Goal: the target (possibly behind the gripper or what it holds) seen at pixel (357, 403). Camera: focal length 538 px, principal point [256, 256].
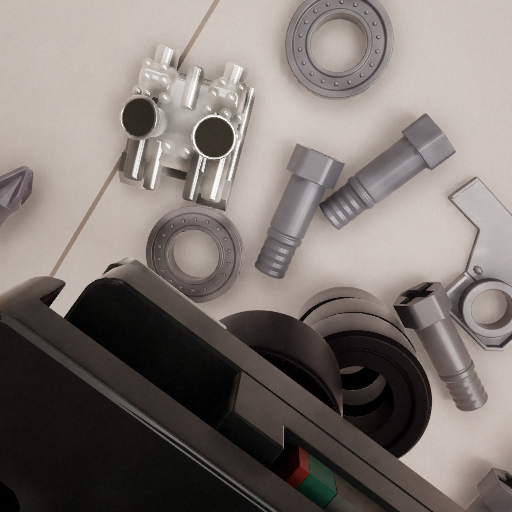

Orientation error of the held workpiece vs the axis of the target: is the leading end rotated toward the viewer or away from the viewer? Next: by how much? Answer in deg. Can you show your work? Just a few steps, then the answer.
If it were straight, the held workpiece would be seen about 22° from end-on
It's seen about 33° from end-on
Its back end leans 33 - 22 = 11° away from the viewer, so its leading end points toward the viewer
=> toward, 11 degrees

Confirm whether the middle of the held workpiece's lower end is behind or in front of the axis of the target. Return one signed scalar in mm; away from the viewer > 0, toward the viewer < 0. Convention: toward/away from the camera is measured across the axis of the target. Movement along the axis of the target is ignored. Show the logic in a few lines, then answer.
Leading end at [264, 376], target at [357, 403]
Gap along the axis ≈ 6.6 mm
Pushed straight on, it lands at [266, 369]
Its miss has a component of 28.9 px toward the viewer
Scale that way ≈ 3.14 px/mm
Offset = 28.9 / 3.14 = 9.2 mm
=> -9.2
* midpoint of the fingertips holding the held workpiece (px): [256, 391]
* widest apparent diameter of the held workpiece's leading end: 152 px
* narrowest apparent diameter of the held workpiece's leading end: 130 px
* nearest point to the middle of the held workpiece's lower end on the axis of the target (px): [358, 413]
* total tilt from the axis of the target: 11 degrees
